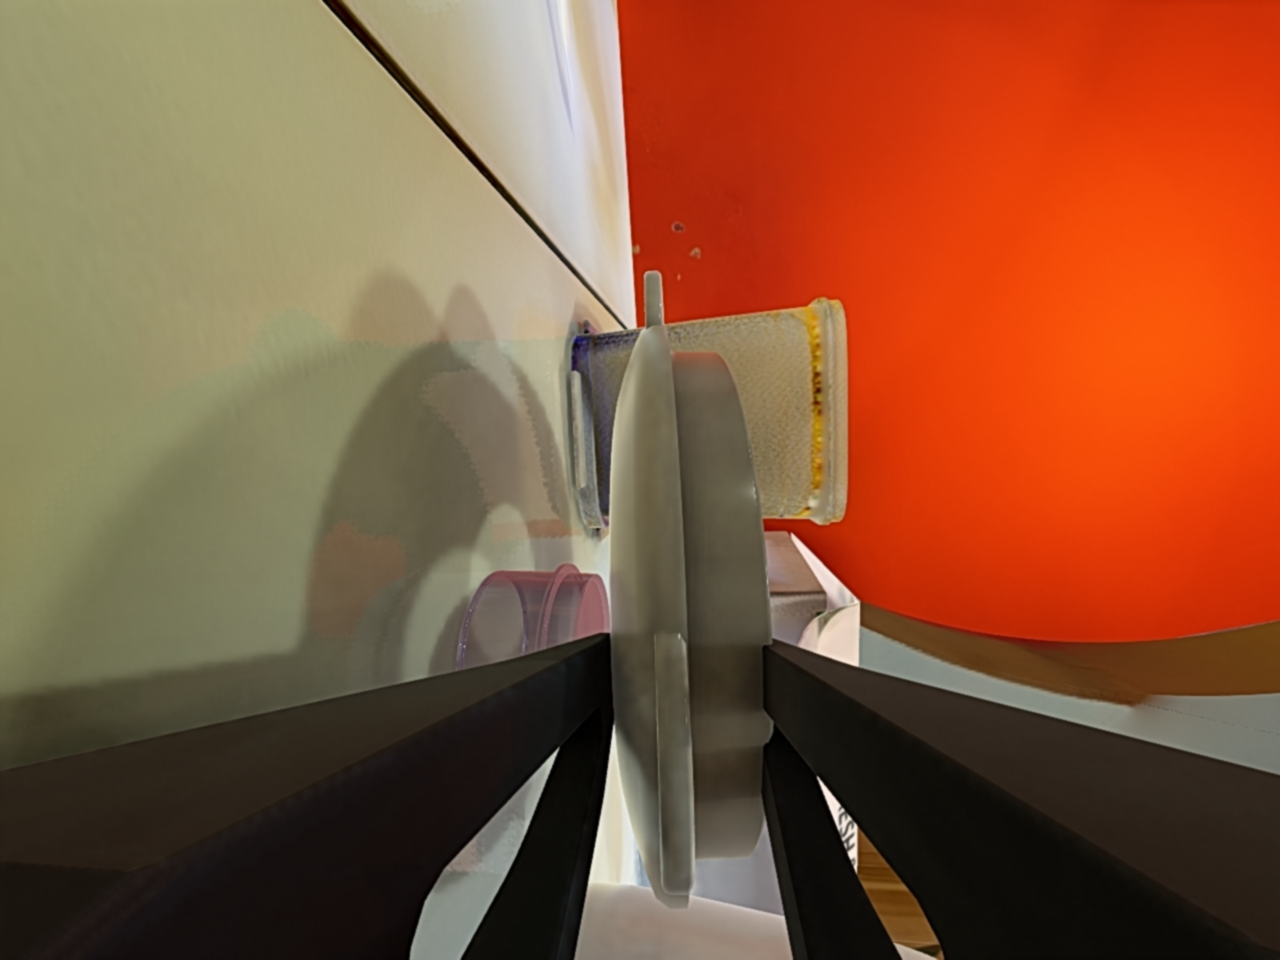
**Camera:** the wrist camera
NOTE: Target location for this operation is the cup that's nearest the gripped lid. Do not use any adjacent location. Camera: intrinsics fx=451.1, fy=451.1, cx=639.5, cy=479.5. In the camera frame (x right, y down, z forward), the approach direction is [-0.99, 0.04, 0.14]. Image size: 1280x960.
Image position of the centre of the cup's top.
(595, 647)

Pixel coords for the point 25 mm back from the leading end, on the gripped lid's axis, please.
(711, 576)

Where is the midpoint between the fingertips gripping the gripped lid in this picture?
(681, 666)

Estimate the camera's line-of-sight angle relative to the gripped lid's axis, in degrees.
87°

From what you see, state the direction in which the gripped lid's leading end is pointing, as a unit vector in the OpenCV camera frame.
[-1.00, 0.03, 0.02]

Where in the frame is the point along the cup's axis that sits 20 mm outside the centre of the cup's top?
(667, 647)

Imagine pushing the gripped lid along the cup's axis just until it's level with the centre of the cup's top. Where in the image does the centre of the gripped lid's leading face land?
(598, 578)

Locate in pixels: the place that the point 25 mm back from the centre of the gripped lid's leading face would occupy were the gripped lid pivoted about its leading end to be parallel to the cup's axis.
(711, 577)

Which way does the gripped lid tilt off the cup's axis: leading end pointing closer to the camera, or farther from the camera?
Closer

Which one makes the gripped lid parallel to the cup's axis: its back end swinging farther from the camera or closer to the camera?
Closer

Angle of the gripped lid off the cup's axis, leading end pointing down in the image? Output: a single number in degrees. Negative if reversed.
1
